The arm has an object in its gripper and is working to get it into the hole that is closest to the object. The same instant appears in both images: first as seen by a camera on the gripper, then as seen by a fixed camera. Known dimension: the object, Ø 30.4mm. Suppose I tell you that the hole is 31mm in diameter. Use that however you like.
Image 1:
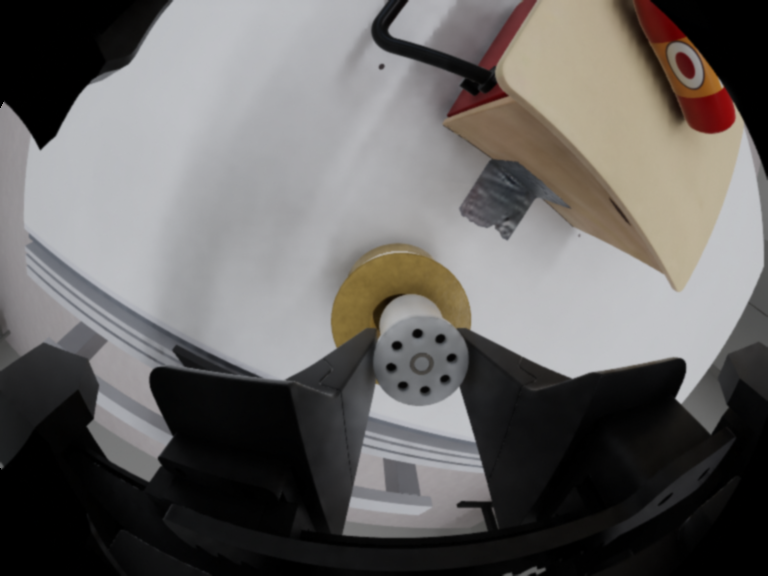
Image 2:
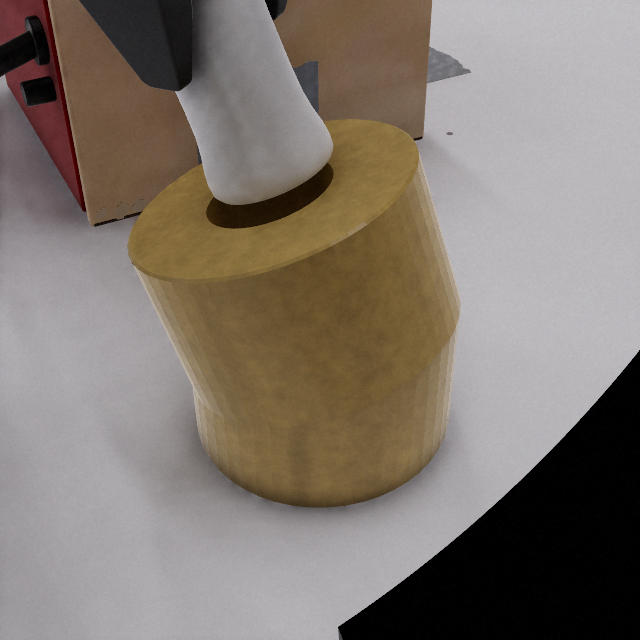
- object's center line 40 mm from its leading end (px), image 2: [203, 9]
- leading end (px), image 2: [274, 172]
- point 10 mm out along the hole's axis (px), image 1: [402, 330]
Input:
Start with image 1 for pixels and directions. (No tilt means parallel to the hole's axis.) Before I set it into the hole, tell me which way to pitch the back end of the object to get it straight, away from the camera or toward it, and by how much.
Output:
Away from the camera by 3.4°
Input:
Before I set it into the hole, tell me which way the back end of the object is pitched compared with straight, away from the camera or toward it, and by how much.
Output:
Toward the camera by 3.4°
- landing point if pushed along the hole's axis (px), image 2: [277, 181]
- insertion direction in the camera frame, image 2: [0.30, 0.79, 0.53]
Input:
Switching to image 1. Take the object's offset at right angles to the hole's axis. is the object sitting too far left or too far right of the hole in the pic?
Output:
too far right
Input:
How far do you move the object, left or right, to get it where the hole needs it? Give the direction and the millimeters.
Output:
4.5 mm left
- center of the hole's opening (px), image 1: [401, 325]
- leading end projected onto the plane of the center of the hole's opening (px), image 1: [410, 323]
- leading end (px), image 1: [411, 324]
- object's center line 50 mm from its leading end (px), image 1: [420, 358]
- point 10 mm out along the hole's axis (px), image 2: [254, 153]
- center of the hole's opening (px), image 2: [269, 191]
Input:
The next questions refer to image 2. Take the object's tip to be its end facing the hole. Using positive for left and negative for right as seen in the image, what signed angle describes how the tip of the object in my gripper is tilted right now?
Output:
-2.8°
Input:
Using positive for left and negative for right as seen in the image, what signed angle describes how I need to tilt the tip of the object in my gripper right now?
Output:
2.8°
